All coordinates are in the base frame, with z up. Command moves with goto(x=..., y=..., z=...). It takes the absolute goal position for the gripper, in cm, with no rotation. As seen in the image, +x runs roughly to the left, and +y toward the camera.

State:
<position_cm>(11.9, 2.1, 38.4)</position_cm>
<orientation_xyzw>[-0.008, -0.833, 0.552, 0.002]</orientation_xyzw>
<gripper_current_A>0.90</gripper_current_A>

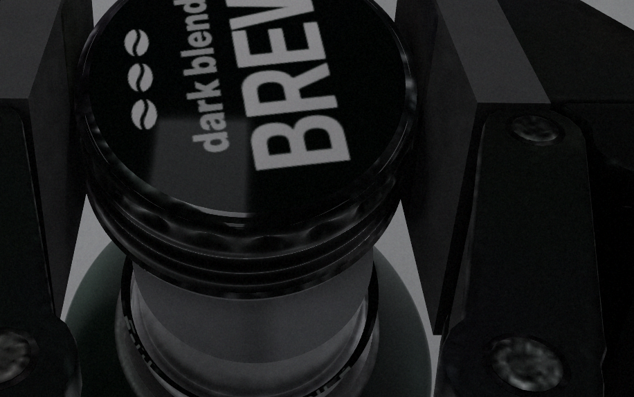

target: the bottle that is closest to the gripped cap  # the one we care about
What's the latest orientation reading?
[-0.008, -0.833, 0.552, 0.002]

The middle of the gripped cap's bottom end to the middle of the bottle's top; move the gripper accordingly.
goto(x=11.7, y=2.3, z=36.4)
